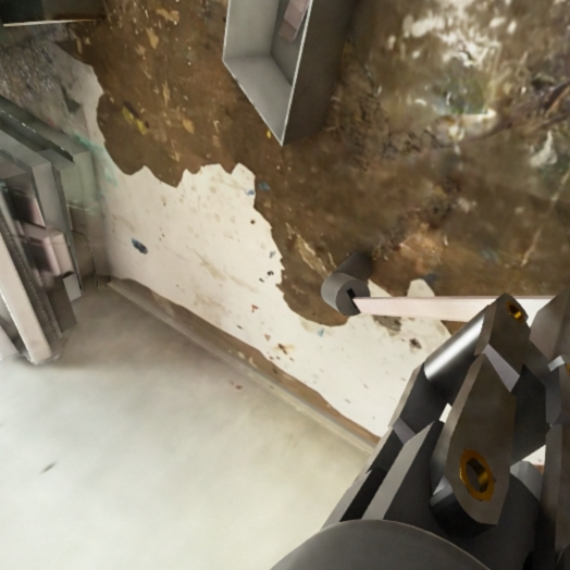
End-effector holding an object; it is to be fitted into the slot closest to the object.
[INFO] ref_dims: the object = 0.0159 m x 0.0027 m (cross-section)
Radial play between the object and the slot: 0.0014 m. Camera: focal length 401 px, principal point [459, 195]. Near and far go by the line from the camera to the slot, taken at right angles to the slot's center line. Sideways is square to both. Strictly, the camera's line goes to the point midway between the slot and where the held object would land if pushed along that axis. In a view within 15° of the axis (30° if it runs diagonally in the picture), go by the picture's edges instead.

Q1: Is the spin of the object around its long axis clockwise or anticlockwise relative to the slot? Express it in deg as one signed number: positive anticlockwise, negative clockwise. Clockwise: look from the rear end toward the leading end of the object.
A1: 3.6
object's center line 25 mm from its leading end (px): [370, 305]

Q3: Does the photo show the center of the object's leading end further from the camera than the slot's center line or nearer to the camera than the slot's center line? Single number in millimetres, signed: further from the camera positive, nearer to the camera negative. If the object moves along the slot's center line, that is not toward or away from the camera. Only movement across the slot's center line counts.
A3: 3.3
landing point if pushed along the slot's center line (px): [354, 302]

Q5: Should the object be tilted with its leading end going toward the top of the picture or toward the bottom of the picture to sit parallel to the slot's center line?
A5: up

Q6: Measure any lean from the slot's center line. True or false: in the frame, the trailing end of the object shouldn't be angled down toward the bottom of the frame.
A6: False
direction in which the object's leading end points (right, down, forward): [-0.58, 0.20, 0.79]
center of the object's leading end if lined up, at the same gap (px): [357, 300]
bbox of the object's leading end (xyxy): [352, 297, 364, 313]

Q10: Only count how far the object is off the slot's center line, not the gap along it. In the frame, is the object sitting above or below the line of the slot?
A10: Below

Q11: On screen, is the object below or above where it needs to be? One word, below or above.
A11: below
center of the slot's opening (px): [353, 298]
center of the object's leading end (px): [358, 305]
